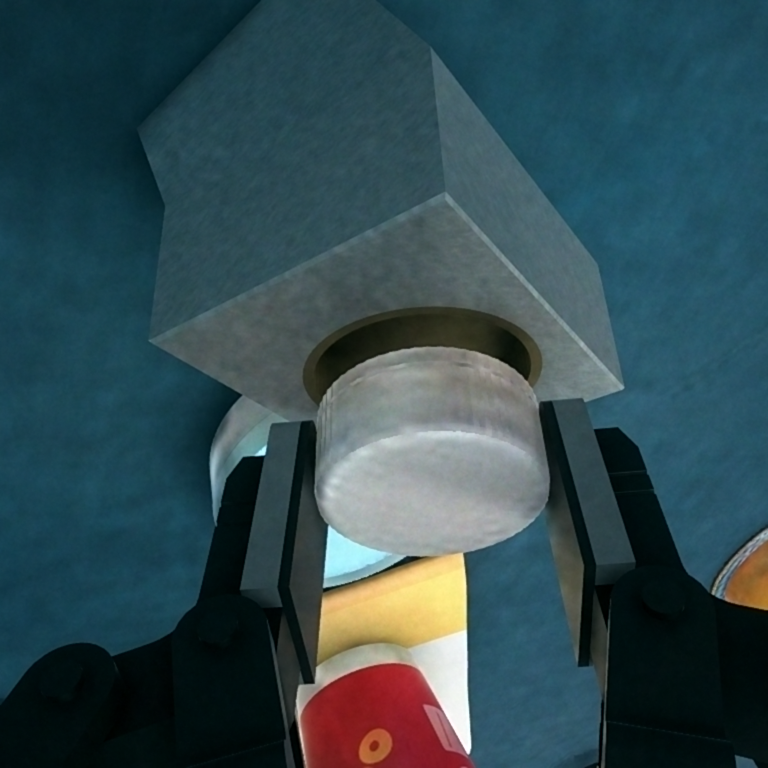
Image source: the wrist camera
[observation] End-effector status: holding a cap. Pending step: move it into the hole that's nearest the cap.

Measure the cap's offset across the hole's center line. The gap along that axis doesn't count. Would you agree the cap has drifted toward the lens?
Yes
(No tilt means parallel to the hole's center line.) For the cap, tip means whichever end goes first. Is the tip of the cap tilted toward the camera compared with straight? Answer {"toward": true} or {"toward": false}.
{"toward": false}
